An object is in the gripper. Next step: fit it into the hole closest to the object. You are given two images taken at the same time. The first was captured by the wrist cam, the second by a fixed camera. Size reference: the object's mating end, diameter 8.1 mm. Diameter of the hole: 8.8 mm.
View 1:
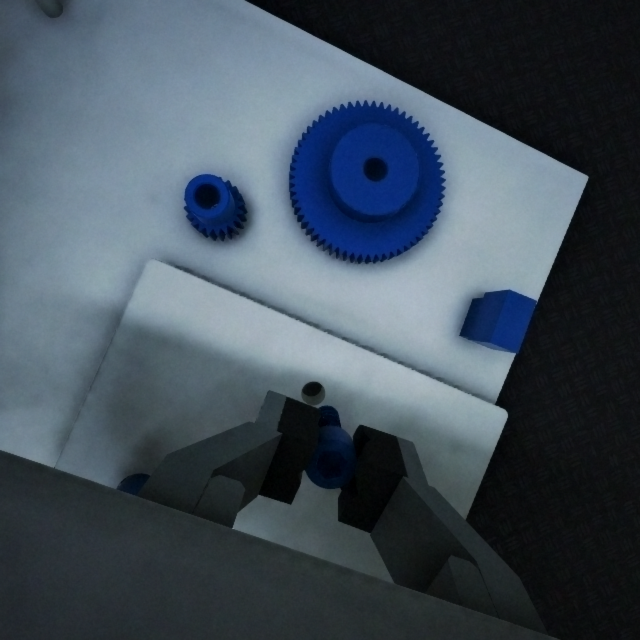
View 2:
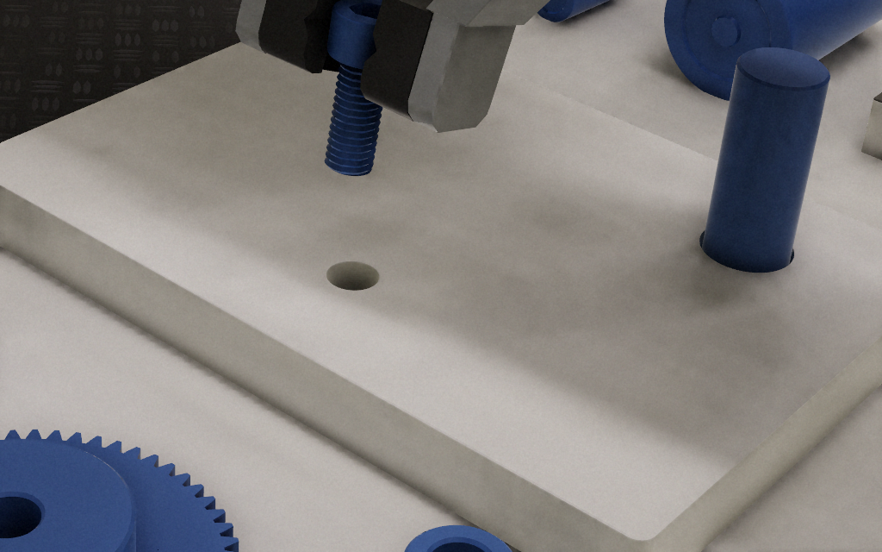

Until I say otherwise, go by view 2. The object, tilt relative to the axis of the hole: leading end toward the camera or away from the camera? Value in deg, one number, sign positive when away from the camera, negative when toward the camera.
-5

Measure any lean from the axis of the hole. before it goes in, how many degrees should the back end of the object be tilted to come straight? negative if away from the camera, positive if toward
+5°

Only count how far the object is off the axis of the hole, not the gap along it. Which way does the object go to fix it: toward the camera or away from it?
Toward the camera, 3.7 mm.

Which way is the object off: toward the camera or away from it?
Away from the camera, 3.7 mm.

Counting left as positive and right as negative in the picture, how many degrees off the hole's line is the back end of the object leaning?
-5°

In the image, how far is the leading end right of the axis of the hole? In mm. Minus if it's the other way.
-1.9
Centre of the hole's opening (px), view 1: (313, 393)
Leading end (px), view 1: (326, 416)
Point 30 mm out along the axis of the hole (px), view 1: (320, 418)
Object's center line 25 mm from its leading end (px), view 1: (330, 458)
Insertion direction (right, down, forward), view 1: [-0.09, -0.01, 1.00]
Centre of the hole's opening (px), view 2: (352, 275)
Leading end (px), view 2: (348, 166)
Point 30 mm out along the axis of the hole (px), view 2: (362, 120)
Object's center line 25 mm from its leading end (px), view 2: (370, 26)
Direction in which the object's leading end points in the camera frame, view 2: [-0.17, 0.87, 0.47]
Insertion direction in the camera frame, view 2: [-0.08, 0.84, 0.54]
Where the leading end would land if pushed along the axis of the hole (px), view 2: (342, 262)
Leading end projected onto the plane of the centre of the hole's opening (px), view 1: (320, 401)

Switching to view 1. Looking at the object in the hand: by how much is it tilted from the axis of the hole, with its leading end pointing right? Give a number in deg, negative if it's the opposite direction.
4

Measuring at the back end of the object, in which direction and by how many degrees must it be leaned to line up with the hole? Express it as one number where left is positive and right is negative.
-4°
